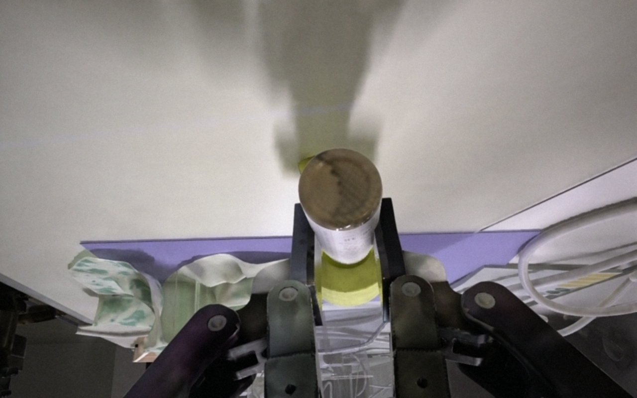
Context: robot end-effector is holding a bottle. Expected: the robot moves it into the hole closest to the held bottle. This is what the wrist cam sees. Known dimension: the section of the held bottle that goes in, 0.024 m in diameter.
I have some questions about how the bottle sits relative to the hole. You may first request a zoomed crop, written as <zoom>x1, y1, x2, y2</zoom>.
<zoom>270, 100, 480, 310</zoom>
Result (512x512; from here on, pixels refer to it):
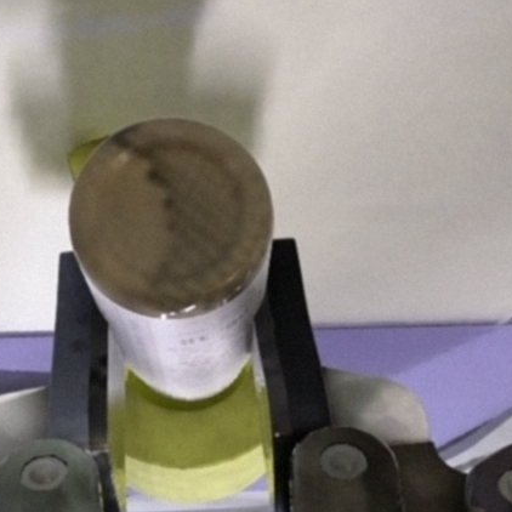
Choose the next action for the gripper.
Swing the bottle's rear end 5.0° to the far side, pivoting on its leading end. Shift the bottle 0.7 mm left. Then push it straight in.
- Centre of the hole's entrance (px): (184, 342)
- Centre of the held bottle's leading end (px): (188, 341)
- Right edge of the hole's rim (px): (255, 337)
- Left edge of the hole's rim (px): (113, 346)
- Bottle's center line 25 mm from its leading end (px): (184, 308)
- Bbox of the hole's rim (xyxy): [114, 275, 254, 411]
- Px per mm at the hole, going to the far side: 5.5
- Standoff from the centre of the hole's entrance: 1.2 mm
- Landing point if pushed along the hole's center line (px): (188, 343)
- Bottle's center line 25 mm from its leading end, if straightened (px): (185, 294)
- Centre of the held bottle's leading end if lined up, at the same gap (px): (184, 340)
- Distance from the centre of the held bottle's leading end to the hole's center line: 0.7 mm
